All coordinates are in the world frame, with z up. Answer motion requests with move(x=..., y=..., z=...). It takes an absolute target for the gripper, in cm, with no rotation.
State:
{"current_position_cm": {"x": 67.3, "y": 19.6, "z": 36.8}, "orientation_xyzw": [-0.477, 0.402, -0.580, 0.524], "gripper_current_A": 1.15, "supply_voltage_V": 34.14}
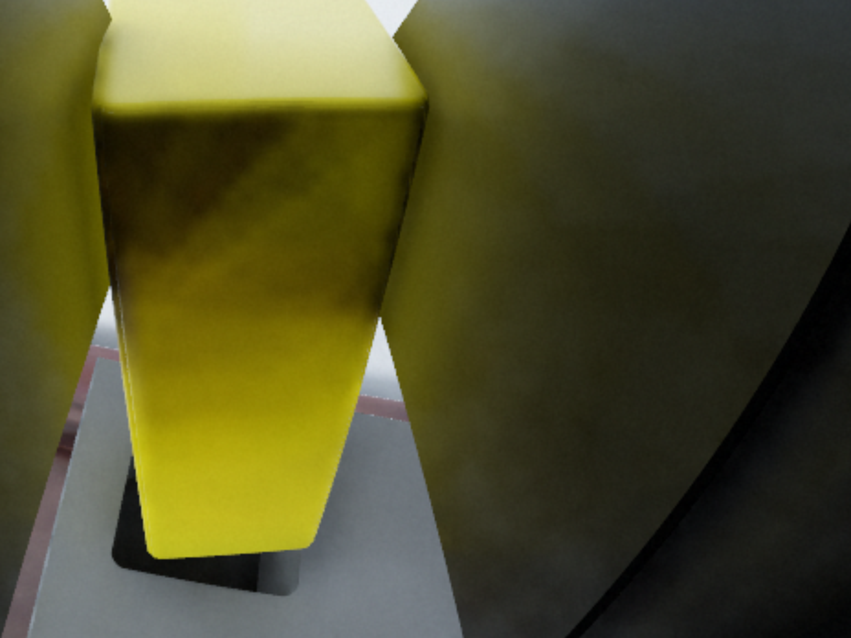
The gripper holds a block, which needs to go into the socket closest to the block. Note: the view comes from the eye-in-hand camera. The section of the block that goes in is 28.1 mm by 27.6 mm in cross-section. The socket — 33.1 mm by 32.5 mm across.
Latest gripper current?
1.15 A
